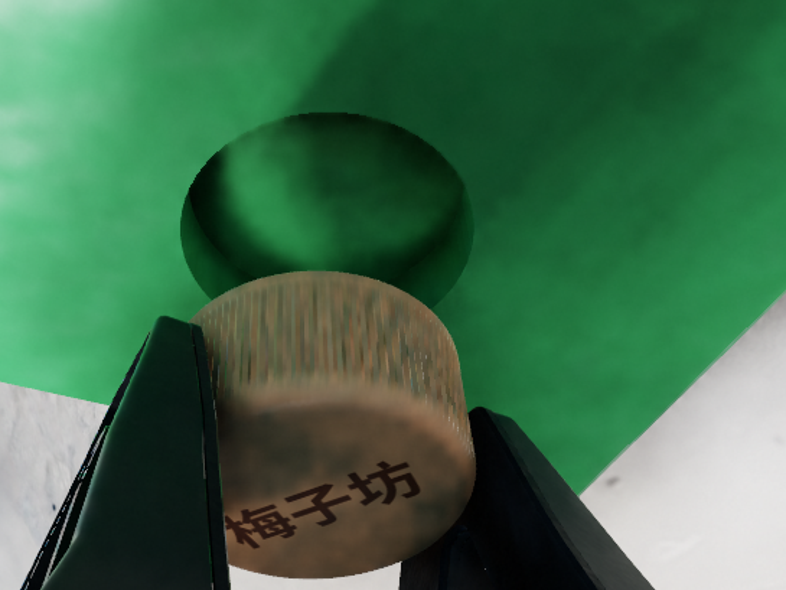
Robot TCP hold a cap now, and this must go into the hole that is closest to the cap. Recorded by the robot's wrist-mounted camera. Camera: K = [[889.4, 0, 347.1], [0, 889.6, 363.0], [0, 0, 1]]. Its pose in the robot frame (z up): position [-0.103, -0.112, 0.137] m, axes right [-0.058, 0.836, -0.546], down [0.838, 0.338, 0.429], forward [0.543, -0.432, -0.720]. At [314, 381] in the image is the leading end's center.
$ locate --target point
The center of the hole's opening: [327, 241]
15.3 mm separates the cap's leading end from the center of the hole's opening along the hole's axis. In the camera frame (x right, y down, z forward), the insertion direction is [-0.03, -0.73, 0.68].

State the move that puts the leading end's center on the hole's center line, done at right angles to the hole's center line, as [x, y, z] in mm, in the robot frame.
[-6.0, 2.0, 0.4]

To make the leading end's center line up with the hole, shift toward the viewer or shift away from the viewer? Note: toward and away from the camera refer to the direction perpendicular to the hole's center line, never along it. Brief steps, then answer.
Leading end at [314, 381], hole at [327, 241]
Gap along the axis ≈ 15.3 mm
Pushed straight in, it lands at [313, 282]
Its miss has a component of 40.9 px away from the viewer
Scale that way ≈ 6.76 px/mm
Offset = 40.9 / 6.76 = 6.1 mm
=> toward

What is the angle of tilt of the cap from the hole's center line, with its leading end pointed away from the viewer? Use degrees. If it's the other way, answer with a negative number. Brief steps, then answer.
If it were straight, the cap would be seen about 48° from end-on
It's seen about 47° from end-on
Its rear end leans 48 - 47 = 1° toward the viewer, so its leading end points away from the viewer
=> 1

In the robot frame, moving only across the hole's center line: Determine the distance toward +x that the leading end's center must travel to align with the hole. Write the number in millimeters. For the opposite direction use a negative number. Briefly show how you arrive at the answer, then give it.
Move to the right ≈ 1.7 mm, along [-0.06, 0.82, -0.57]
Move away from the viewer ≈ -6.1 mm, along [0.97, -0.09, -0.23]
x: 1.7 × -0.06 + -6.1 × 0.97 = -6.0 mm
=> -6.0

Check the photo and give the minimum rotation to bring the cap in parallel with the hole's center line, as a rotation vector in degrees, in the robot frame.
[1, 1, -1]
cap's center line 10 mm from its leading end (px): [316, 457]
